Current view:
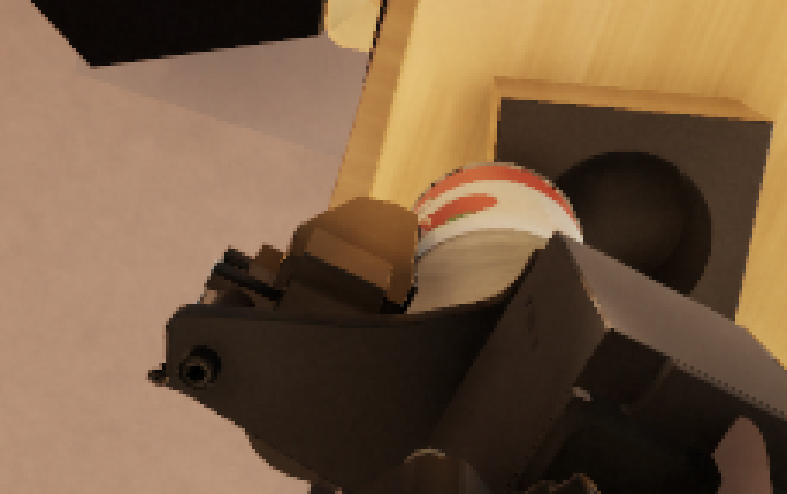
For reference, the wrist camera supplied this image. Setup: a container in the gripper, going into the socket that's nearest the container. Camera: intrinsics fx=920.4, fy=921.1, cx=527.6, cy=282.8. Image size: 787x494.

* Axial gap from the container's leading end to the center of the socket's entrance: 2.1 mm
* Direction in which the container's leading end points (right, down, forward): [-0.05, -0.35, 0.94]
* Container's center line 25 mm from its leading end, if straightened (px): (496, 286)
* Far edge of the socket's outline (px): (644, 323)
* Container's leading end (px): (492, 250)
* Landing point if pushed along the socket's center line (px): (491, 248)
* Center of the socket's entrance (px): (620, 242)
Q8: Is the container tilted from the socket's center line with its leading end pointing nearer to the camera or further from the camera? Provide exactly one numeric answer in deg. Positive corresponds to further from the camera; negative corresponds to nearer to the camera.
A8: 1
